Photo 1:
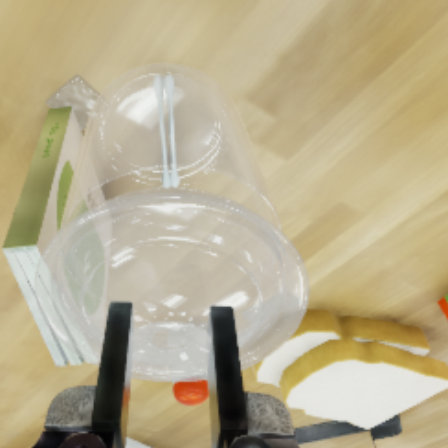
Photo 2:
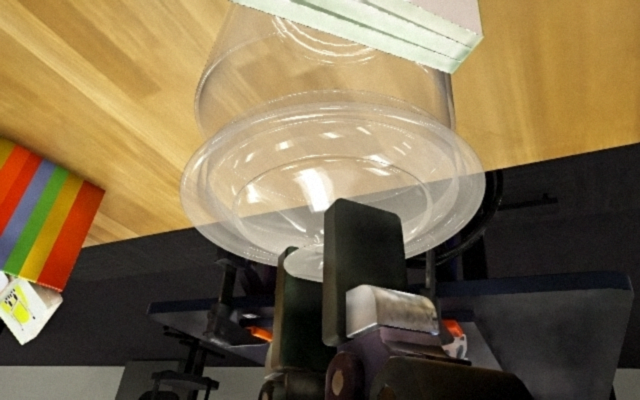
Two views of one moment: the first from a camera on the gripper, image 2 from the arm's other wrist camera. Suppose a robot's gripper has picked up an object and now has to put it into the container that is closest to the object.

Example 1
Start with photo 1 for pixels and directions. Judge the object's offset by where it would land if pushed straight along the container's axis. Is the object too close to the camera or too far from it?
Too close
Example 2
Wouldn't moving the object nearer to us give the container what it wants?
No
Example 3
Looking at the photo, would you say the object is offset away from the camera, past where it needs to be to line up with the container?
No
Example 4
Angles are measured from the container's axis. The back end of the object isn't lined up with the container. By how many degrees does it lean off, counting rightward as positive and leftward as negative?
-3°
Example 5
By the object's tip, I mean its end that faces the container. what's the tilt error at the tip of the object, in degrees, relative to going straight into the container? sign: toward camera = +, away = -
-6°
